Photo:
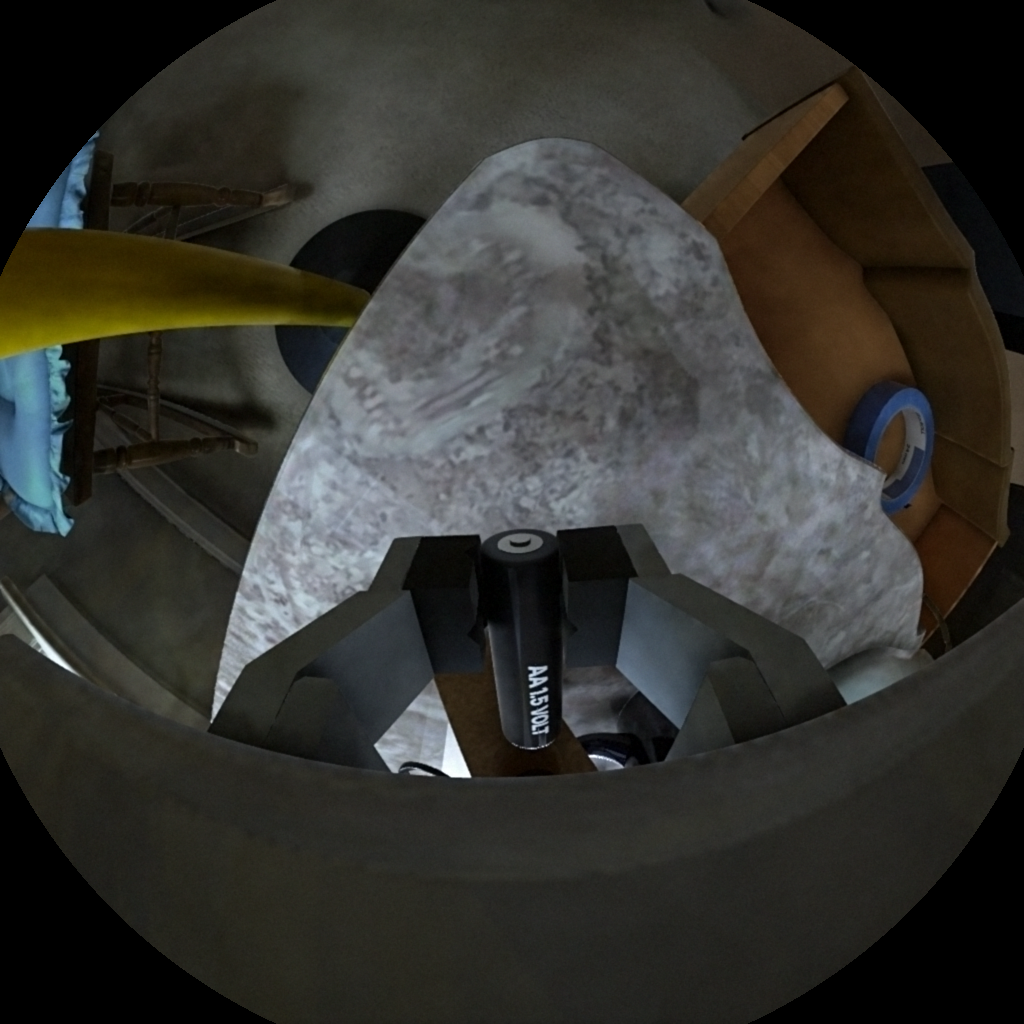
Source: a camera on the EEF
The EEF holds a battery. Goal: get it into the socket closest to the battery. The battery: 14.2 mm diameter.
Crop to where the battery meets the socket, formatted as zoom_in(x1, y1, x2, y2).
zoom_in(380, 470, 710, 800)
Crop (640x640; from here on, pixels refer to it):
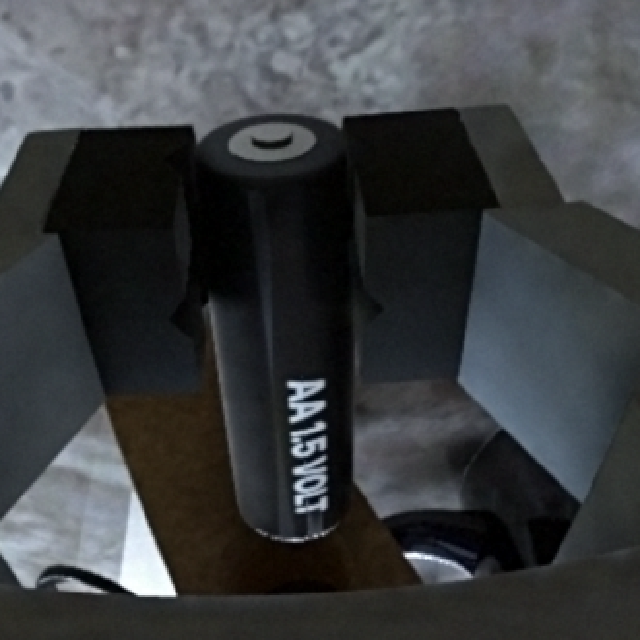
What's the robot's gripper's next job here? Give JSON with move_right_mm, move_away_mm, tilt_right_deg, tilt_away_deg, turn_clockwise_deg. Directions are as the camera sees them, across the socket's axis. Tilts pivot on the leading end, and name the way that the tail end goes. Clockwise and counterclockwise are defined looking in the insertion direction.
{"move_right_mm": -3.6, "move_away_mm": -4.5, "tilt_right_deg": -6, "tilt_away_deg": -4, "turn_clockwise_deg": 0}
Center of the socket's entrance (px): [283, 569]
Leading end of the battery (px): [295, 498]
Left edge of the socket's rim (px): [217, 583]
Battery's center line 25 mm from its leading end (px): [285, 354]
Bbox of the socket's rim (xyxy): [216, 514, 352, 628]
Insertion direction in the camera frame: [0.15, 0.89, 0.44]
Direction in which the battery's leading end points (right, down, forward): [0.07, 0.93, 0.35]
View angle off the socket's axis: 27°
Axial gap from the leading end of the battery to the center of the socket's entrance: 9.9 mm
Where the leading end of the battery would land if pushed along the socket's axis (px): [303, 535]
